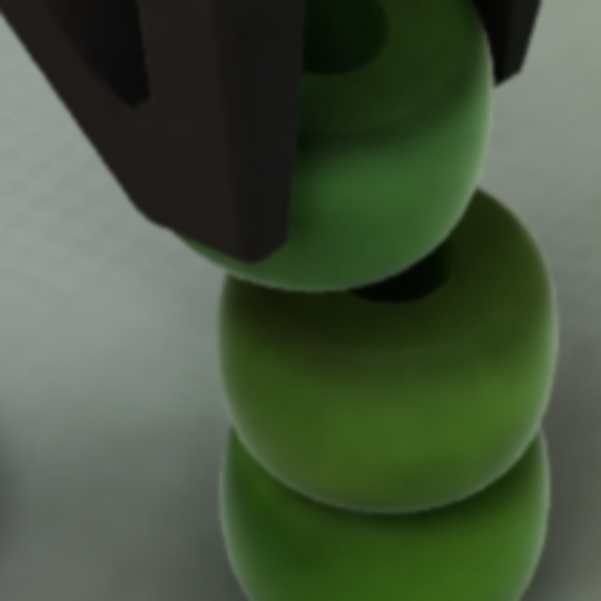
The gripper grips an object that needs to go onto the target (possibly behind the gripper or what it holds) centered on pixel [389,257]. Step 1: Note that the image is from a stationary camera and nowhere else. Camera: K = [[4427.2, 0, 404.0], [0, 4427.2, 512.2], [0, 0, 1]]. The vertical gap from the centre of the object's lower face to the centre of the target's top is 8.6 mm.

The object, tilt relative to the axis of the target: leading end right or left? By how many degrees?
Left, 3 degrees
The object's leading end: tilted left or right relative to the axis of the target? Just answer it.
Left
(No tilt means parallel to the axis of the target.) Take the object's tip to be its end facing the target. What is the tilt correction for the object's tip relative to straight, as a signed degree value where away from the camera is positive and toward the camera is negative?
-6°
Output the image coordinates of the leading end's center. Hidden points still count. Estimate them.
[304, 181]
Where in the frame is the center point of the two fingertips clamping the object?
[334, 146]
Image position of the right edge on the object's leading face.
[462, 191]
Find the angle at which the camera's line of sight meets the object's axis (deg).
42 degrees
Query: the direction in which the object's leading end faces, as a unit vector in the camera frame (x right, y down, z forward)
[-0.08, 0.60, 0.79]
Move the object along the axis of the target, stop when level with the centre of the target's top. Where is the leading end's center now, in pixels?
[303, 258]
